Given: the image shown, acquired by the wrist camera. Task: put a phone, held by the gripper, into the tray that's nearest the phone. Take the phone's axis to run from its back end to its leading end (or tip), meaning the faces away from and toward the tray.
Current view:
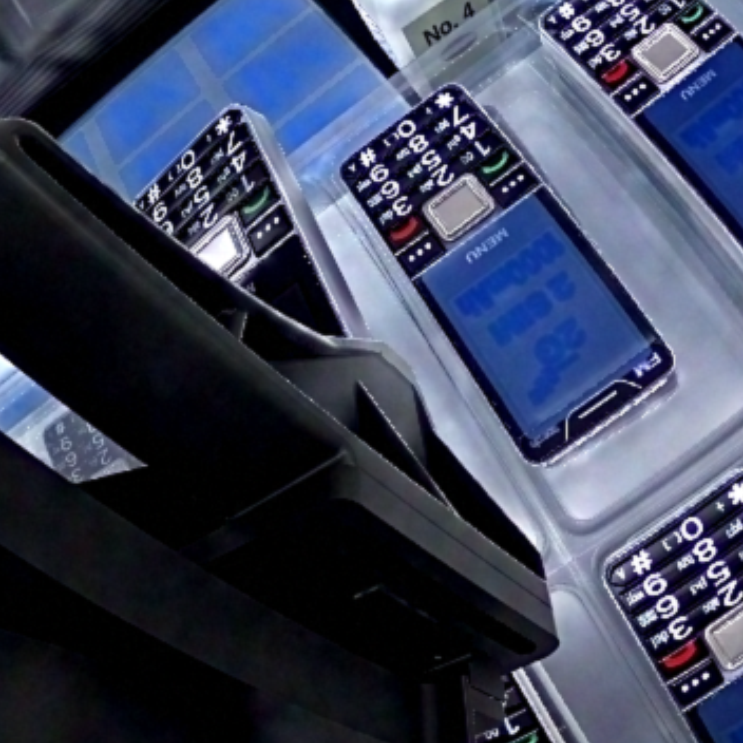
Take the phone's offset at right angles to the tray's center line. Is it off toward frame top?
Yes
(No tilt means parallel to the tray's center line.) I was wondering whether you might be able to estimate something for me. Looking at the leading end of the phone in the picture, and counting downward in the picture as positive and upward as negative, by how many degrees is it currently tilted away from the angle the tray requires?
-6°
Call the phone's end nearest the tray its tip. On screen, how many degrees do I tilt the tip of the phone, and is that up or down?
6°, down
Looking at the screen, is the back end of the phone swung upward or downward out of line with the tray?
downward
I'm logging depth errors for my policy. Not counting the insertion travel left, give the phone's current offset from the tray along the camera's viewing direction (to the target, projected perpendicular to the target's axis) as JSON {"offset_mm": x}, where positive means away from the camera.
{"offset_mm": 6}
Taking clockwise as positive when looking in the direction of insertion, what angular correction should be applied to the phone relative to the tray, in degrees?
-4°
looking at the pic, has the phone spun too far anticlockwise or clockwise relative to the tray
clockwise
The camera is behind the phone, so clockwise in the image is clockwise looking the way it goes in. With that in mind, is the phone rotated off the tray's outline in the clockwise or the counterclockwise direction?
It's rotated off in the clockwise direction.
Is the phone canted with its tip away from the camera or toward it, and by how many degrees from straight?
Tip toward the camera, 11°
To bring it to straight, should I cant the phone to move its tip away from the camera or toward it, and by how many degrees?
Tip away from the camera, 11°
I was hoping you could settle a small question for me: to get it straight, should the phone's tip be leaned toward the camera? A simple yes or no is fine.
No
